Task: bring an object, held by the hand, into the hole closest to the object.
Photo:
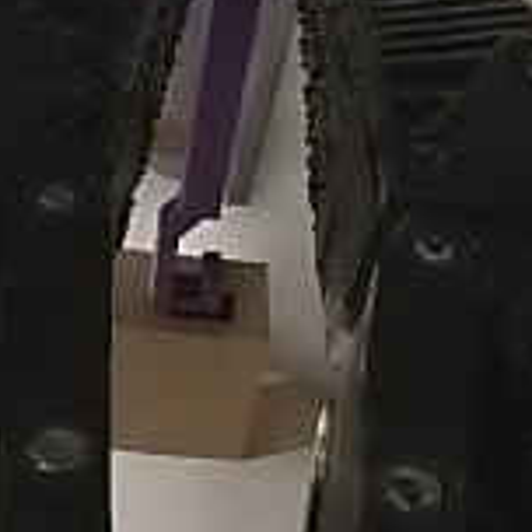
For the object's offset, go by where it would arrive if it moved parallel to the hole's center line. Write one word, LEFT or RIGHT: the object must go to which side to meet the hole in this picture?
RIGHT
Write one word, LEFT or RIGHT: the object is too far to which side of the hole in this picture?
LEFT
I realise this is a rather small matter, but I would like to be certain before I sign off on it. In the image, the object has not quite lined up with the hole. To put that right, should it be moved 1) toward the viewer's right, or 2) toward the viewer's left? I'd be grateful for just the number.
1
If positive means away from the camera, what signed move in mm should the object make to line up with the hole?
+10.5 mm
